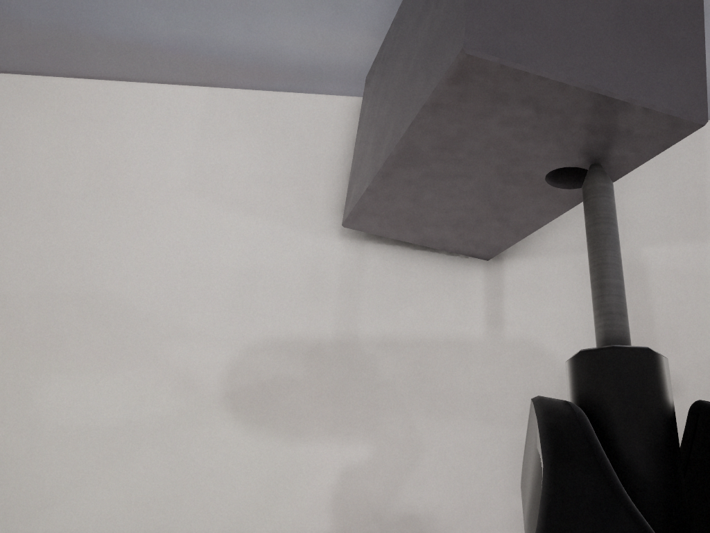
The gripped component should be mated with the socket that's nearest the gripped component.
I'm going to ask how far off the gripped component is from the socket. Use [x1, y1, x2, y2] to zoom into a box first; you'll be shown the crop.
[420, 60, 690, 330]
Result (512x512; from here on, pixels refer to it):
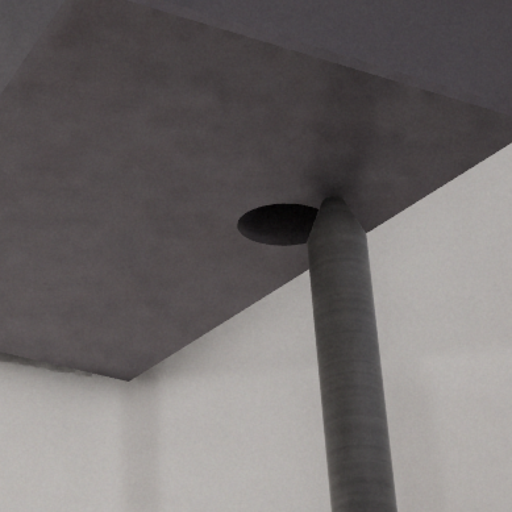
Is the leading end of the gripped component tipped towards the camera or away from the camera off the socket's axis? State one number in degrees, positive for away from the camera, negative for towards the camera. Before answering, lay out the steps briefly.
Leading end at (332, 199)
30 mm back along its center line: (359, 461)
If it were straight, that would be at (325, 463)
The difference has a component of 2.1 px towards the camera
At about 2.92 px/mm, that's 2.1 / 2.92 = 0.7 mm
Its tail end leans asin(0.7 / 30) = 1° that way, so its leading end points away from the camera
Final answer: 1
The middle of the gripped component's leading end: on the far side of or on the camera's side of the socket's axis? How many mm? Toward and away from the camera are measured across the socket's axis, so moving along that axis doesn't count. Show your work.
Leading end at (332, 199), socket at (284, 225)
Gap along the axis ≈ 0.4 mm
Pushed straight in, it lands at (332, 195)
Its miss has a component of 28.7 px towards the camera
Scale that way ≈ 4.28 px/mm
Offset = 28.7 / 4.28 = 6.7 mm
Final answer: camera's side, 6.7 mm
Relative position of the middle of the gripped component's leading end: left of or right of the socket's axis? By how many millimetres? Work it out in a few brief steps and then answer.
Leading end at (332, 199), socket at (284, 225)
Gap along the axis ≈ 0.4 mm
Pushed straight in, it lands at (332, 195)
Its miss has a component of 47.4 px right
Scale that way ≈ 9.51 px/mm
Offset = 47.4 / 9.51 = 5.0 mm
Final answer: right, 5.0 mm
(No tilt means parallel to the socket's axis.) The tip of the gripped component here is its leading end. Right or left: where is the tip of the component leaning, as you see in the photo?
left
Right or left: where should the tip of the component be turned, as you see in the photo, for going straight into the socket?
right
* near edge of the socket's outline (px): (284, 203)
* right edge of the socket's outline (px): (332, 224)
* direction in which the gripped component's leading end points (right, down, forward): [0.05, -0.93, 0.37]
